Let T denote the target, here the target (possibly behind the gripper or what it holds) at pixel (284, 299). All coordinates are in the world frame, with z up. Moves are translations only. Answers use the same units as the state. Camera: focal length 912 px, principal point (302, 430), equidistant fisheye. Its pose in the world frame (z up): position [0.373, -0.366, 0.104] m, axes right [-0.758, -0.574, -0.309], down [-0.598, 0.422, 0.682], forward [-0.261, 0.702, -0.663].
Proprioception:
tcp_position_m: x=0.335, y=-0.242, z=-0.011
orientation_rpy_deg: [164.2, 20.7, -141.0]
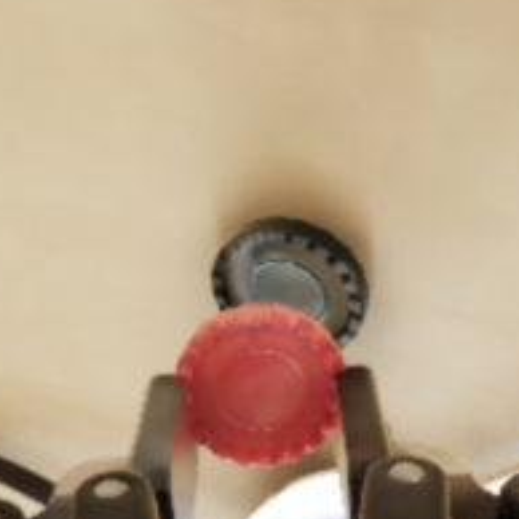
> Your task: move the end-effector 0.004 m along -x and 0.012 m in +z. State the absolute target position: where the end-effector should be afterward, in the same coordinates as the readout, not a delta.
x=0.331, y=-0.242, z=0.001
